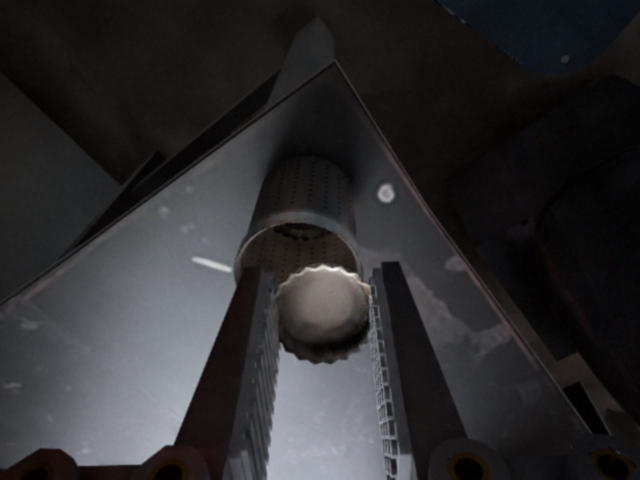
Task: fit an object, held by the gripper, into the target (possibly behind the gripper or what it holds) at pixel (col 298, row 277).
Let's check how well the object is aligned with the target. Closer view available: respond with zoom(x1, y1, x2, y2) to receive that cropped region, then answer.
zoom(210, 90, 500, 380)
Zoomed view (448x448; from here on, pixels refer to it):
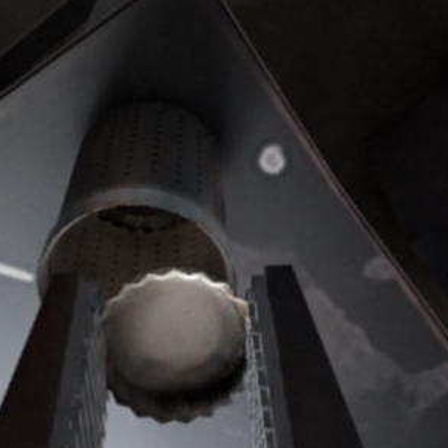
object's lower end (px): (175, 332)
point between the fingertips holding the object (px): (175, 336)
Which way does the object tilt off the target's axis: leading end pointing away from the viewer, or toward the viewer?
away
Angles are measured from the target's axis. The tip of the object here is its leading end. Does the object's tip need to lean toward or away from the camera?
It needs to lean toward the camera.
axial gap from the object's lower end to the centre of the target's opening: 14 mm
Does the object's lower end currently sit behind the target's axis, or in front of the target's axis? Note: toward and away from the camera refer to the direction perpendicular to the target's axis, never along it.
in front
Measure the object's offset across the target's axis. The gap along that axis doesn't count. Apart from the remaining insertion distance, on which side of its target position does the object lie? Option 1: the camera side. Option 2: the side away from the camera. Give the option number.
1
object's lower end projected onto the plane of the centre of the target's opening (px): (177, 284)
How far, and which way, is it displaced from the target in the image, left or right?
8 mm right
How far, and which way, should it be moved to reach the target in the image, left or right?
8 mm left
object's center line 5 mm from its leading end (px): (175, 347)
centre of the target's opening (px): (136, 290)
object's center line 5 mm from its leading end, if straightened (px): (175, 350)
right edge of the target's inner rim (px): (233, 296)
